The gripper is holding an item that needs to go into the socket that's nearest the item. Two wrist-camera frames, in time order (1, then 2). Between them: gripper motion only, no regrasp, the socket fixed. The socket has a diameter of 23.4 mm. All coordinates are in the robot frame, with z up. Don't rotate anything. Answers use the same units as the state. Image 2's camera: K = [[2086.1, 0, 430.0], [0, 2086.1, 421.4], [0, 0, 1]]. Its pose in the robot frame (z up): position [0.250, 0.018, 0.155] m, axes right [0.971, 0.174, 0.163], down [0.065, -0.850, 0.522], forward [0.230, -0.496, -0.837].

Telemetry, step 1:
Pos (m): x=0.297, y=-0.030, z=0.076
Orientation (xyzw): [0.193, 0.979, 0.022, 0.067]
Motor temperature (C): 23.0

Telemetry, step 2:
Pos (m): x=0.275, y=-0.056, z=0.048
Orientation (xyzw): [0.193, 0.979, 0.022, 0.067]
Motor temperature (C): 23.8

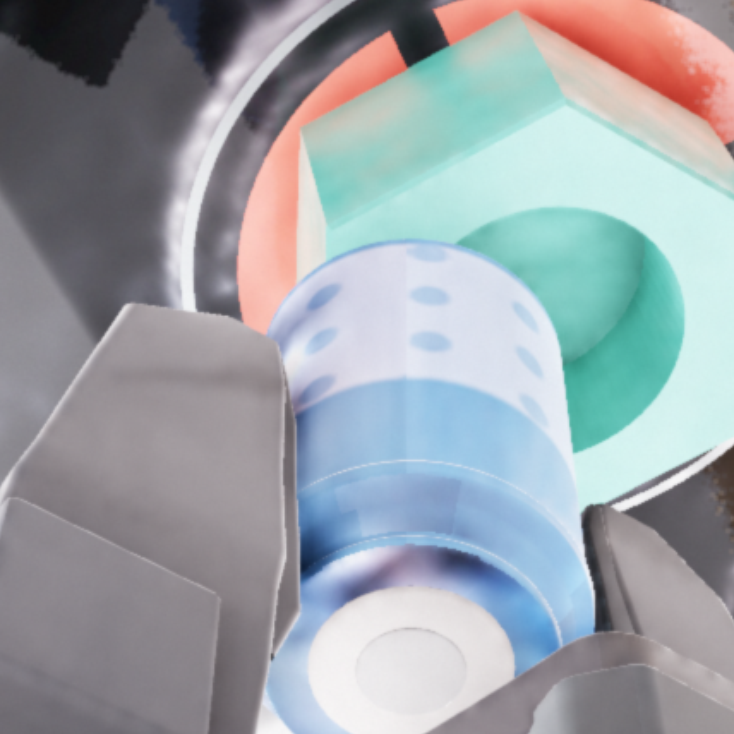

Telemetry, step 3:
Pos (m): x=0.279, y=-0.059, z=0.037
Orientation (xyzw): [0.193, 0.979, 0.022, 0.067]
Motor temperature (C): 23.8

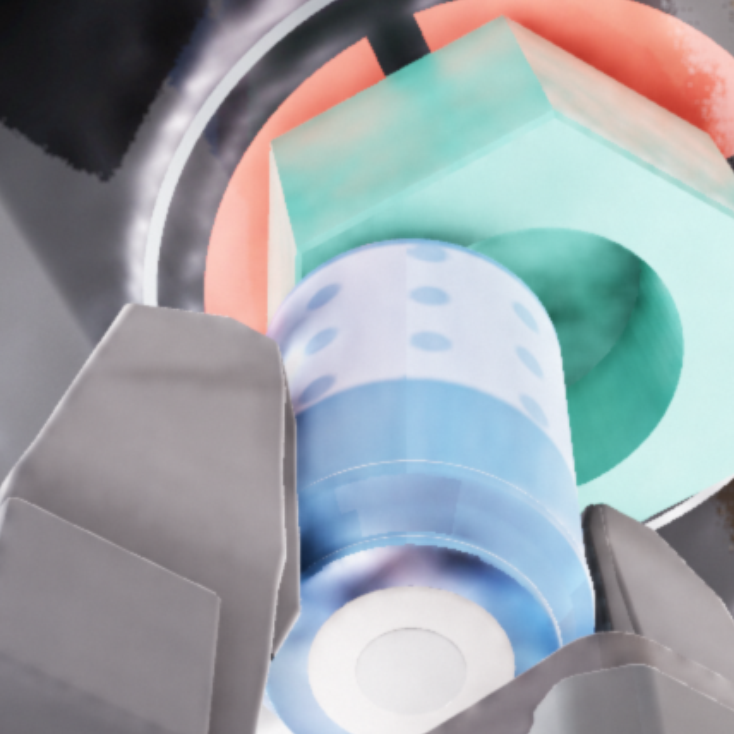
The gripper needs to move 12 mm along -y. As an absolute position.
x=0.279, y=-0.071, z=0.037
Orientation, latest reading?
[0.193, 0.979, 0.022, 0.067]
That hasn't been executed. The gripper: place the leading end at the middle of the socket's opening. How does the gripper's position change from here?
x=0.010, y=-0.001, z=-0.003
